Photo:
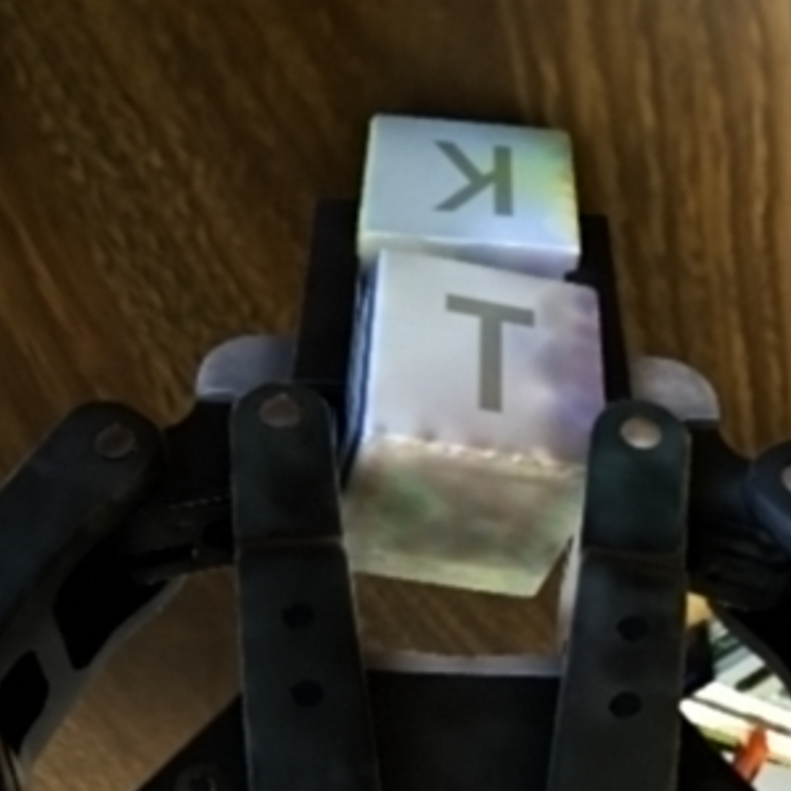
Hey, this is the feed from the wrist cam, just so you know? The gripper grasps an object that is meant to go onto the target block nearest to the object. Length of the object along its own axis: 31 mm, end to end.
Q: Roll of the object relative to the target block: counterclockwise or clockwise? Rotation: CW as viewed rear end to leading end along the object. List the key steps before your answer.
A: Across its leading end, its midline runs from (355, 316) to (562, 357)
Matched to the target block, that would run from (352, 329) to (567, 344)
So it's rolled about 11° clockwise
Answer: Clockwise

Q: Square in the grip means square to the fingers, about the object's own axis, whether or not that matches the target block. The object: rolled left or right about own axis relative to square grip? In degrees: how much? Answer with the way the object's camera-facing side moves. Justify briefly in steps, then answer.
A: Across its leading end, its midline runs from (355, 316) to (562, 357)
Square in the fingers, that would run from (352, 330) to (567, 343)
So it's rolled about 11° right
Answer: 11° right

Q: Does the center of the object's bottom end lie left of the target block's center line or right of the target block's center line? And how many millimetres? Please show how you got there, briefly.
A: Leading end at (460, 337), target block at (460, 323)
Gap along the axis ≈ 3.0 mm
Pushed straight on, it lands at (460, 322)
Its miss has a component of 0.4 px right
Scale that way ≈ 7.22 px/mm
Offset = 0.4 / 7.22 = 0.1 mm
Answer: 0.1 mm right

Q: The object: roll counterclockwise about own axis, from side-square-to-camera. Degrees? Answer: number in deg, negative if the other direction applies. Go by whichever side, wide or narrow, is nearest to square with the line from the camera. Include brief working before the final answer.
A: Across its leading end, its midline runs from (355, 316) to (562, 357)
Square to the camera, that would run from (352, 334) to (568, 339)
So it's rolled about 14° clockwise
Answer: -14

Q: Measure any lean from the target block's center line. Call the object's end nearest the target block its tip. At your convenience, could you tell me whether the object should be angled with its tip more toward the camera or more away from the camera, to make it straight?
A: Away

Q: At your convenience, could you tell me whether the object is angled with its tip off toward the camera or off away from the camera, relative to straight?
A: Toward

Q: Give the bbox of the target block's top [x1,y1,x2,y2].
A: [351, 233, 581, 402]

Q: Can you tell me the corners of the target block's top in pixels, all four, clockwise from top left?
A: (357, 233), (581, 250), (552, 402), (351, 388)

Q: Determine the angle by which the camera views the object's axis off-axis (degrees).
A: 48

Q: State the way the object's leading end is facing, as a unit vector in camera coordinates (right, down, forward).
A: [-0.01, -0.72, 0.70]

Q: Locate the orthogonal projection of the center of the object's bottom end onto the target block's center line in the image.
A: (460, 338)

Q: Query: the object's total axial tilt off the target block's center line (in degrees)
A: 4
